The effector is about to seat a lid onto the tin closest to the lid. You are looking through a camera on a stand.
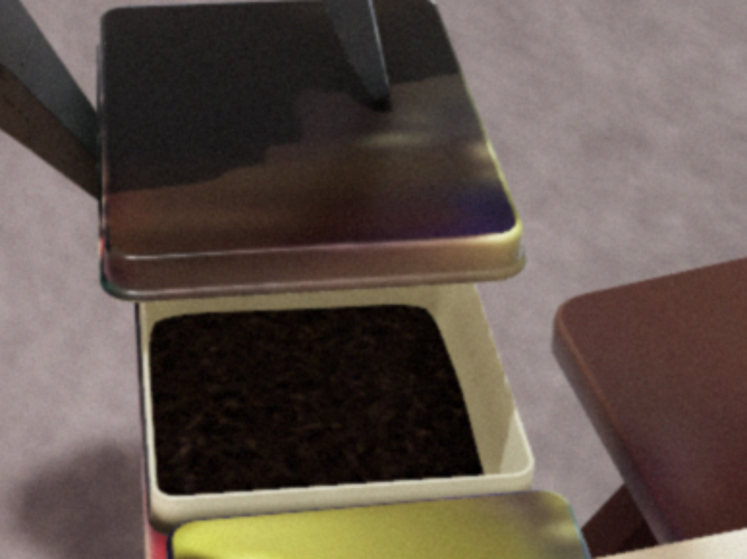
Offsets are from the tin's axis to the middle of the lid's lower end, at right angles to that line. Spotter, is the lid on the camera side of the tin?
No

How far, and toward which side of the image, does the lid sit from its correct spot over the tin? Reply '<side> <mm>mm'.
left 7mm
